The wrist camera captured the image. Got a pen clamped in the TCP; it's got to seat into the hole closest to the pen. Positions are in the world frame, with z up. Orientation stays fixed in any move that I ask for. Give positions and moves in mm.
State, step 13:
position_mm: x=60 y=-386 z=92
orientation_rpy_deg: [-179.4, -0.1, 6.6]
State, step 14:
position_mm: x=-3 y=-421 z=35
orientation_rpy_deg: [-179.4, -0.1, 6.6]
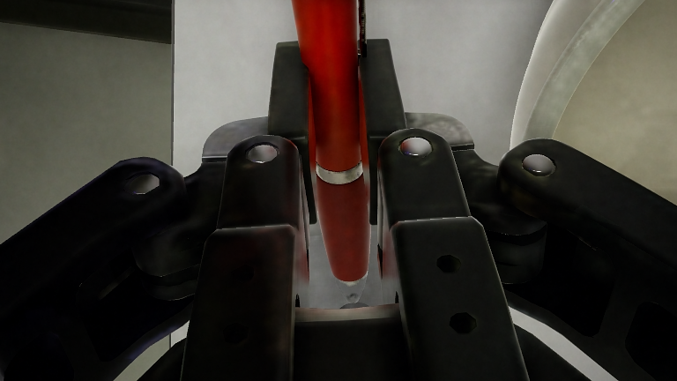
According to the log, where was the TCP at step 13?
x=60 y=-386 z=92
